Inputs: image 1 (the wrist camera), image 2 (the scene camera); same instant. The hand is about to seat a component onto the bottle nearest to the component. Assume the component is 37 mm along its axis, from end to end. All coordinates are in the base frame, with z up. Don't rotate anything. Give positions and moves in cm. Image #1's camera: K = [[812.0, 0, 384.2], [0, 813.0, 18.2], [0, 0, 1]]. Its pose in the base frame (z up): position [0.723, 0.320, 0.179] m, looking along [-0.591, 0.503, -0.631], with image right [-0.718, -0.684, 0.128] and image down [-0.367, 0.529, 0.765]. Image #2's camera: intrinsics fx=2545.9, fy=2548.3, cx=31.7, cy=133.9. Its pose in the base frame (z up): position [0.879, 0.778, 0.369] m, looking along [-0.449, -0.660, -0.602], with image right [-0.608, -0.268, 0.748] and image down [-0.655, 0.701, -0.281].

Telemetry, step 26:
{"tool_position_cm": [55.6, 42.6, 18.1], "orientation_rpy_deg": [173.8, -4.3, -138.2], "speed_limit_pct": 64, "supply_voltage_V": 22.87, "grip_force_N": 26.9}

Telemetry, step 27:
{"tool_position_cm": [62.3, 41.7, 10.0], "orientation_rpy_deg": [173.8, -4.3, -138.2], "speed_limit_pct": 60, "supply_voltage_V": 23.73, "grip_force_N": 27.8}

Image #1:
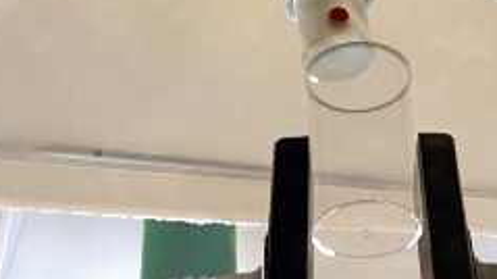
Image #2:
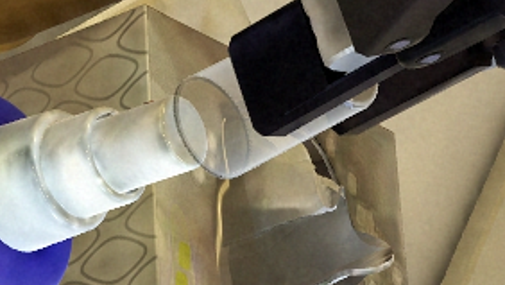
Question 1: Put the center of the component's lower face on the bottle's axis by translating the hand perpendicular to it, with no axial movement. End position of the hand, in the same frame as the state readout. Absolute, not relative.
[62.6, 41.9, 10.0]
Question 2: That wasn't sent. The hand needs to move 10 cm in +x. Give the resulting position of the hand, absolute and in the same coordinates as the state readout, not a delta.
[72.3, 41.7, 10.0]
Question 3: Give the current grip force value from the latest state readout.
27.8 N
